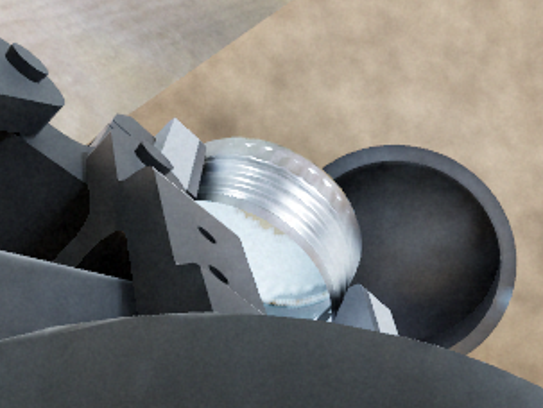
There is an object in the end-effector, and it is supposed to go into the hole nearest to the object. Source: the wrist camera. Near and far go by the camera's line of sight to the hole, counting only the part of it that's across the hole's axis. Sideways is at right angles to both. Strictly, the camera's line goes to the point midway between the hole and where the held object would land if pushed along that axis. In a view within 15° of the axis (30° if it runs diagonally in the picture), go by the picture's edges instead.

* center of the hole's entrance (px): (395, 263)
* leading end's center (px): (262, 224)
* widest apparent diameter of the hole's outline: 209 px
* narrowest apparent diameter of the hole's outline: 198 px
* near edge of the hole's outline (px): (443, 172)
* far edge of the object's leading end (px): (232, 290)
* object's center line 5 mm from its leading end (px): (252, 241)
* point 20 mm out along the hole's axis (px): (385, 299)
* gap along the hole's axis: 7 mm
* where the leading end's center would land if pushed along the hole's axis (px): (270, 213)
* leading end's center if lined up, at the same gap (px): (392, 275)
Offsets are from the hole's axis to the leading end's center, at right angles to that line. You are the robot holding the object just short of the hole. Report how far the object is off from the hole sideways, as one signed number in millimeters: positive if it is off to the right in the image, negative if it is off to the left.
-23 mm
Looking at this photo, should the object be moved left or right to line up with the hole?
It should be moved right.
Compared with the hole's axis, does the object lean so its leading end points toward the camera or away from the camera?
toward
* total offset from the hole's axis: 24 mm
